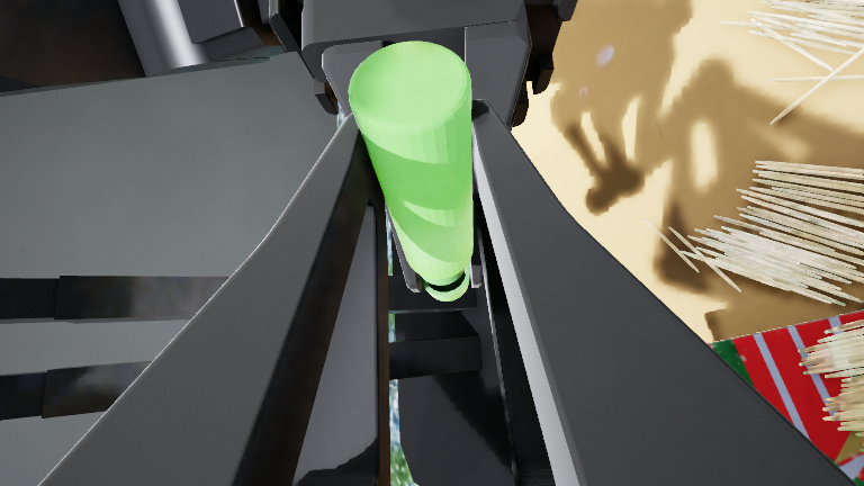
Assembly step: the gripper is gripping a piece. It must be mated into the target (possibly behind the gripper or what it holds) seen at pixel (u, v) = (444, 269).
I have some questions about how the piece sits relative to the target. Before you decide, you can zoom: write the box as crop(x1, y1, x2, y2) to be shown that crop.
crop(360, 150, 580, 370)
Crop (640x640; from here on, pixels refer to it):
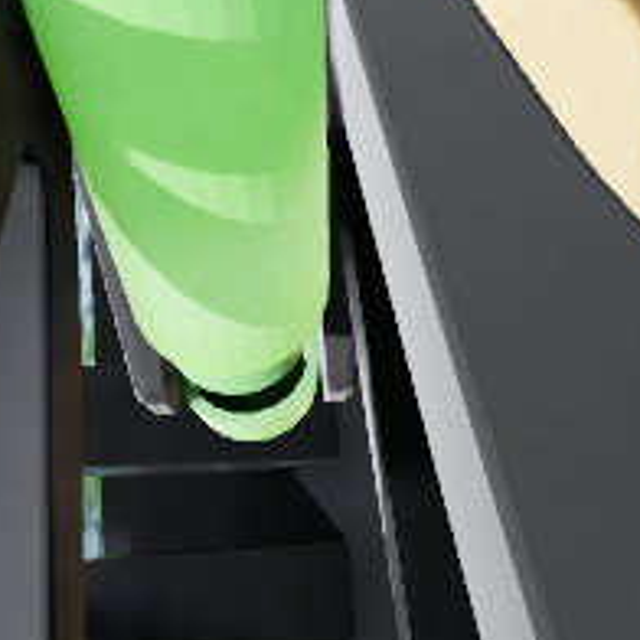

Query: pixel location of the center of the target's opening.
[243, 349]

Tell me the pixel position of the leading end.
[236, 327]

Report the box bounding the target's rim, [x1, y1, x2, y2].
[180, 286, 307, 412]

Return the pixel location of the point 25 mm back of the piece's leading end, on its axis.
[214, 208]

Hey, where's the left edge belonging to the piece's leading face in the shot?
[164, 328]

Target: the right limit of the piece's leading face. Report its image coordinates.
[308, 325]

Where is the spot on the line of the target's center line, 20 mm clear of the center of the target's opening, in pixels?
[235, 320]

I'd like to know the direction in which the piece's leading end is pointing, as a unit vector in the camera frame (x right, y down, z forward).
[0.09, 0.44, 0.89]

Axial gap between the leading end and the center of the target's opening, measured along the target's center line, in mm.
Can't tell exactly when looking along the axis: about 22 to 38 mm. A side view would settle it.

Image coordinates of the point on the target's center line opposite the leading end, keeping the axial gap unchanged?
[232, 310]

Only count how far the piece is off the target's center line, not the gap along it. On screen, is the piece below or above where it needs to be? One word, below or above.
below

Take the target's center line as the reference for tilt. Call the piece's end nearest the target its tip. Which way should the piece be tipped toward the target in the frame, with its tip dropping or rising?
rising
